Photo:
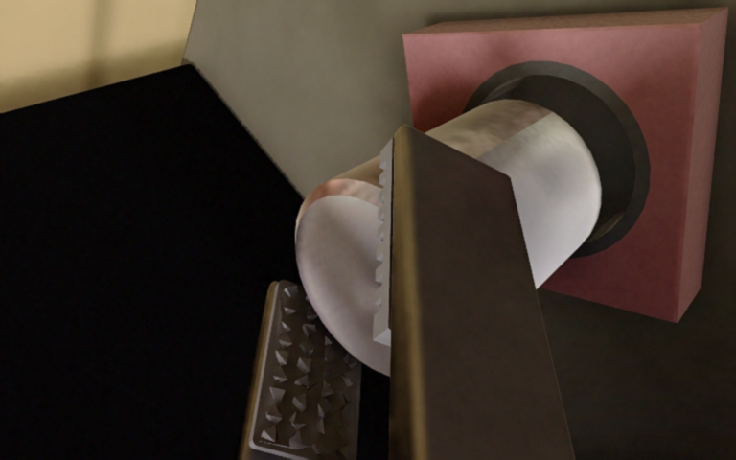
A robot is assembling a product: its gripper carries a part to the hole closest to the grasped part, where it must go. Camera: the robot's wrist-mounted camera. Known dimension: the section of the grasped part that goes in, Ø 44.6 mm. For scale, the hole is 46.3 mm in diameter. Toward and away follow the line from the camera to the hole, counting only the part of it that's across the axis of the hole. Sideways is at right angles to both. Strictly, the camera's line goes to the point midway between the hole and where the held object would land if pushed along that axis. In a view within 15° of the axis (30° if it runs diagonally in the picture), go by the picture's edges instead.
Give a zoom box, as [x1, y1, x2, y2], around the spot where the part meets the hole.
[210, 0, 660, 450]
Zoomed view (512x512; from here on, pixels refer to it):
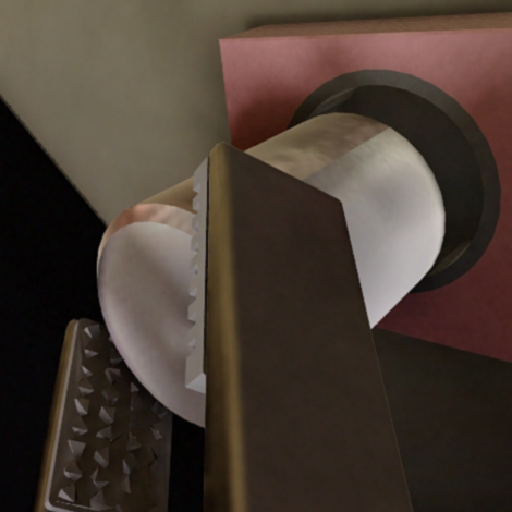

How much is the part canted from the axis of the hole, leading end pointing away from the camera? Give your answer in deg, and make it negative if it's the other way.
0

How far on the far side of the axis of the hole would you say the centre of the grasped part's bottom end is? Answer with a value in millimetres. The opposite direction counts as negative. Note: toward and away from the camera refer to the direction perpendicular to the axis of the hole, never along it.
5.7
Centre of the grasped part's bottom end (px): [350, 207]
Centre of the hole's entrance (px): [378, 187]
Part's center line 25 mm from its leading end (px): [290, 250]
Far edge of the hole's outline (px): [312, 233]
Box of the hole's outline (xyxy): [291, 85, 482, 280]
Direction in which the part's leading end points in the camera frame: [0.66, -0.40, 0.64]
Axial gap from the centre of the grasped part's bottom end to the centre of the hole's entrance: 4.9 mm
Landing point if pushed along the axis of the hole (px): [361, 200]
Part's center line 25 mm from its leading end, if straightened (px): [290, 249]
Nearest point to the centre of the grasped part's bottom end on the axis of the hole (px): [368, 195]
